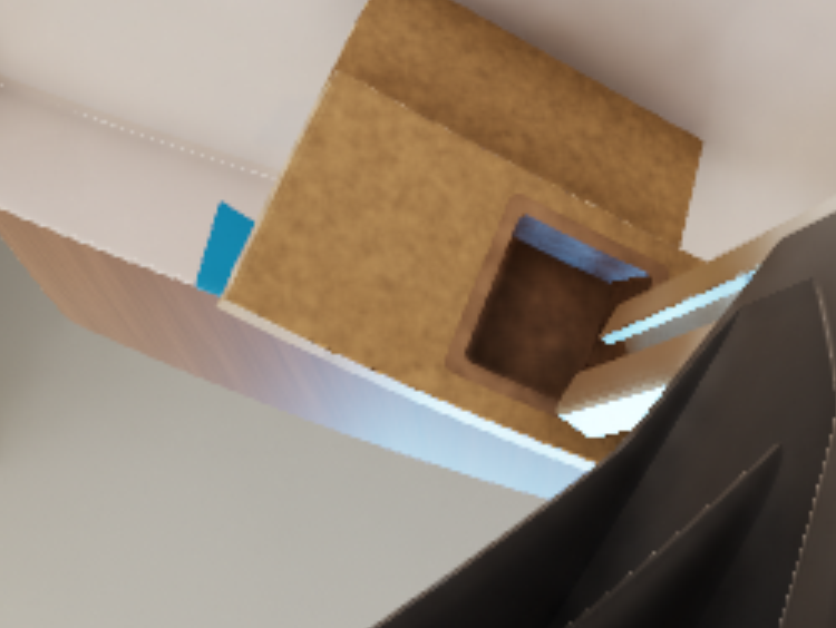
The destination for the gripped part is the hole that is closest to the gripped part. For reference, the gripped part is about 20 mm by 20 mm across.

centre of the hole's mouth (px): (562, 317)
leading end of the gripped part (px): (642, 393)
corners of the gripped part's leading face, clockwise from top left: (620, 300), (724, 375), (664, 487), (552, 411)
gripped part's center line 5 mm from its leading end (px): (657, 389)
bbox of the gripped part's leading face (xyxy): [552, 300, 724, 487]
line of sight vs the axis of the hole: 23°
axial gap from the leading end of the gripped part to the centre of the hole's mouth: 4 mm
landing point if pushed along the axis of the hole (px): (630, 393)
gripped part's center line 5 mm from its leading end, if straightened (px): (658, 393)
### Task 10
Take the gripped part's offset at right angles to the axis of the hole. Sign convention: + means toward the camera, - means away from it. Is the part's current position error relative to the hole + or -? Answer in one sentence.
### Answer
The error is -.
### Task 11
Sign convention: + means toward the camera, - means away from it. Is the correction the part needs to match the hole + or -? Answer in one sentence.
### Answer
The correction is +.
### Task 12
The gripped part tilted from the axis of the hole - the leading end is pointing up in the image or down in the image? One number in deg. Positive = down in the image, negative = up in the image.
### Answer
7
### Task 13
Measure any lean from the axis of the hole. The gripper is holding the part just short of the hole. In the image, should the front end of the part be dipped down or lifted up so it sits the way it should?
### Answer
up
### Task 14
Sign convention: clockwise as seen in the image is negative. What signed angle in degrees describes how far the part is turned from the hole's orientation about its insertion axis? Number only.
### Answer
-13
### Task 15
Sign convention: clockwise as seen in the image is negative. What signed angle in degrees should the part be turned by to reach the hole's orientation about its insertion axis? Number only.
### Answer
13
